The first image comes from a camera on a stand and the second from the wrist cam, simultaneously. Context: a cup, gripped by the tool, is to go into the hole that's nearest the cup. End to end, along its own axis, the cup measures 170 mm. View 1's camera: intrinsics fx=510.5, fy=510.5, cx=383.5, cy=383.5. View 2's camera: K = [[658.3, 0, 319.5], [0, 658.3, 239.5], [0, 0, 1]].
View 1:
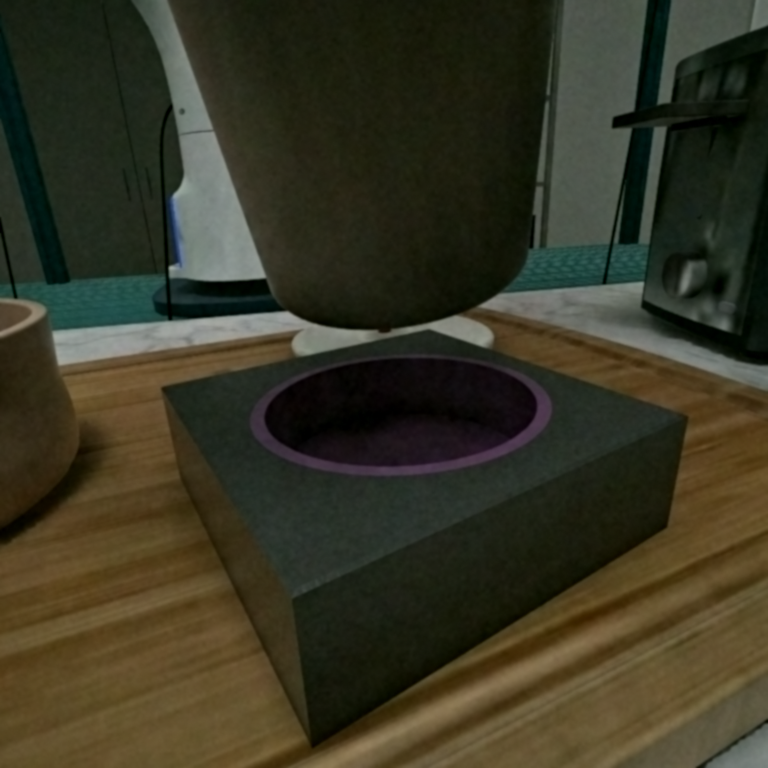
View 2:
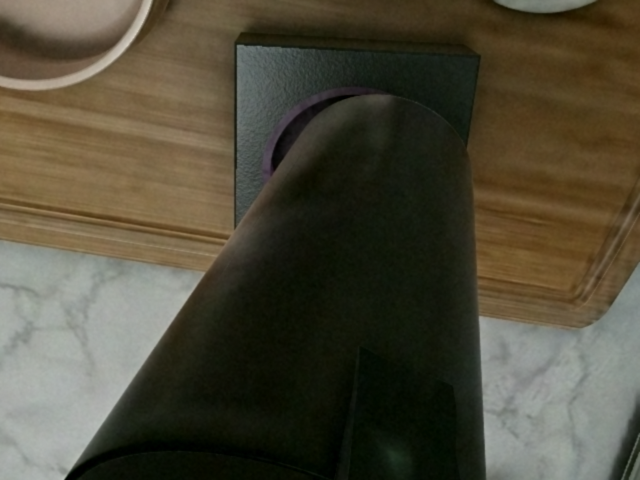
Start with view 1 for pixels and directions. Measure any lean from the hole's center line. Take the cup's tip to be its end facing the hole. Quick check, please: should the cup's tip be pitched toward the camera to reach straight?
Yes
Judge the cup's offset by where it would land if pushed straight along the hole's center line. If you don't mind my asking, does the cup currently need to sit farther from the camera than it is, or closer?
closer
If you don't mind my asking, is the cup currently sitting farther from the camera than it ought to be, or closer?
farther
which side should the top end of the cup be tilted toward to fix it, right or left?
right
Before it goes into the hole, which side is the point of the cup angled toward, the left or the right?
It's angled toward the right.
